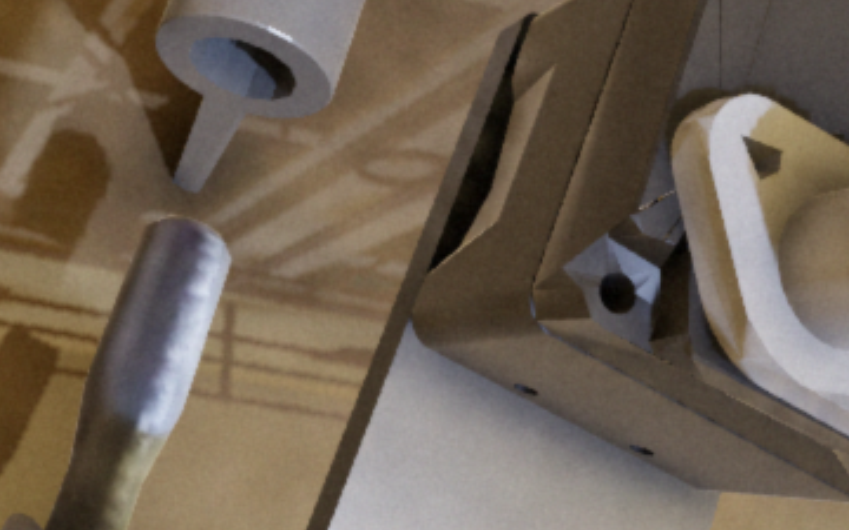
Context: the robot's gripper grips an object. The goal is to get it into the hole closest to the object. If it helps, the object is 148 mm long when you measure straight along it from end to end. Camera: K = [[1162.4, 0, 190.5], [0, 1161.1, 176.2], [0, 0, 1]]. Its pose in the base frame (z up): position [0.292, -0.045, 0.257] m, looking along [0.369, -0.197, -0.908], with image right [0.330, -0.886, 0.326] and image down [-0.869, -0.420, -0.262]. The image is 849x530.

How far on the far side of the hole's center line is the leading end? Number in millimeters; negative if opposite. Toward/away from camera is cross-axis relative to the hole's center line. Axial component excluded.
3.0
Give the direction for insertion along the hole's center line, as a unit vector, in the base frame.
[1.00, 0.00, 0.00]
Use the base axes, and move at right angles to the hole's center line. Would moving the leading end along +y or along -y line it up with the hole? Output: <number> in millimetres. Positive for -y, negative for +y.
-2.3
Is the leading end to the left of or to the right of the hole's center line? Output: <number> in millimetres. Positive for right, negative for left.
1.6
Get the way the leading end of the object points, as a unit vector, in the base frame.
[0.98, -0.02, -0.21]
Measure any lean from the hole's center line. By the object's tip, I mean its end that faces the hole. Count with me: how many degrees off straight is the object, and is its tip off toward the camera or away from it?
12 degrees, away from the camera.
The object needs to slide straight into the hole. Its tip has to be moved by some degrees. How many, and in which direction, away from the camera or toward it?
12 degrees, toward the camera.
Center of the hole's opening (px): (242, 69)
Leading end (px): (189, 236)
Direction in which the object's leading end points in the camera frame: [0.28, -0.79, 0.55]
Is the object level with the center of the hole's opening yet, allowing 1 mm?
No
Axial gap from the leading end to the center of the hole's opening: 33.4 mm
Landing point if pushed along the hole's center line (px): (247, 79)
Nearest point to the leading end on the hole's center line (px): (182, 228)
